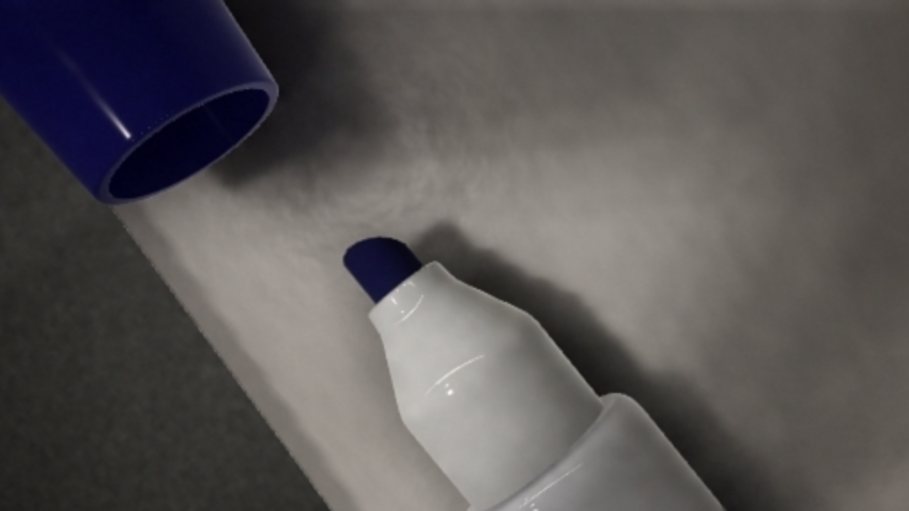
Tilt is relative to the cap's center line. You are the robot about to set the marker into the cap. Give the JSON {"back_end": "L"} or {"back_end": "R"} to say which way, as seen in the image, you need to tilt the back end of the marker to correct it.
{"back_end": "L"}
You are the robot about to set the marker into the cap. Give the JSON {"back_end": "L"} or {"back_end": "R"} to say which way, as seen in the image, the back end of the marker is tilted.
{"back_end": "R"}
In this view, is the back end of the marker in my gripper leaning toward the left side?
No
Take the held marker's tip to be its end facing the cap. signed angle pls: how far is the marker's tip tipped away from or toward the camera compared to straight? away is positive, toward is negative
+3°
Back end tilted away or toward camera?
toward
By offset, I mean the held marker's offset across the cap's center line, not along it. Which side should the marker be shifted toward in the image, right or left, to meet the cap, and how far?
Left, 5.2 mm
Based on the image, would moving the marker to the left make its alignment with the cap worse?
No
